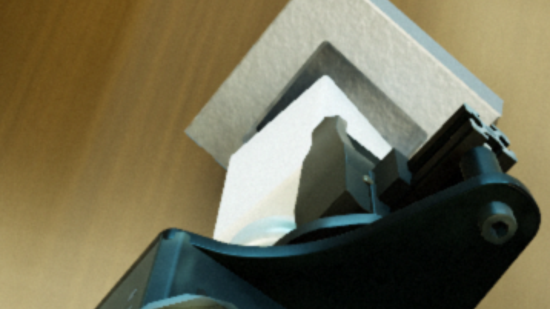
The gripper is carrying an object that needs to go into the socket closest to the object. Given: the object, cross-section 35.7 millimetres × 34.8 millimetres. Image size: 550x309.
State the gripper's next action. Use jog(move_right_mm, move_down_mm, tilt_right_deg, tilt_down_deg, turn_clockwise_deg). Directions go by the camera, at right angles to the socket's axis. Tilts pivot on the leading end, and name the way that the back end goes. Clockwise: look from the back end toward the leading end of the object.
jog(2.2, -6.2, -9, -5, -8)
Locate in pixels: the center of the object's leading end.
(320, 164)
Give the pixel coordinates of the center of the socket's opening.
(332, 138)
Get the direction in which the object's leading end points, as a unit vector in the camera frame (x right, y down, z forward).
[0.08, -0.30, 0.95]
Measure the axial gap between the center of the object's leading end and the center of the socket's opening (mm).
5 mm
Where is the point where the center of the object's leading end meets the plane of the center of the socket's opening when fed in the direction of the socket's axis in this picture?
(324, 160)
